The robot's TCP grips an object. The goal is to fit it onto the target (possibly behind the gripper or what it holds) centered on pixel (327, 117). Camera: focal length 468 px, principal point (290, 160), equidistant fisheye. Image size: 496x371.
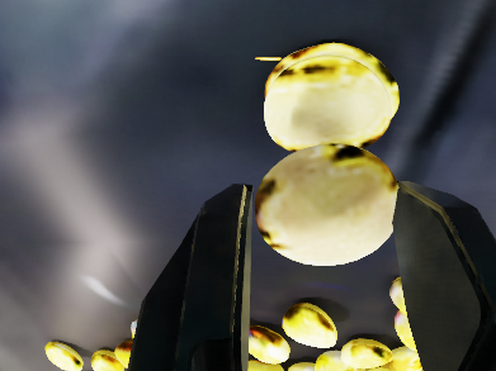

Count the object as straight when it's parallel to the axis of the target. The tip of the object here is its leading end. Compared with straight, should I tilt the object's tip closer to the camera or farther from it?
Closer to the camera.
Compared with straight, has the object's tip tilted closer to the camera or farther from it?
Farther from the camera.
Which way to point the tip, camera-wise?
Toward the camera.
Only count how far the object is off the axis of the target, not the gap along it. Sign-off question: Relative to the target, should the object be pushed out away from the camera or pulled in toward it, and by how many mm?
In toward the camera, 6 mm
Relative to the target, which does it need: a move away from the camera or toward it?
toward
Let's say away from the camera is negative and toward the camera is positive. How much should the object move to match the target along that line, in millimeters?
+6 mm
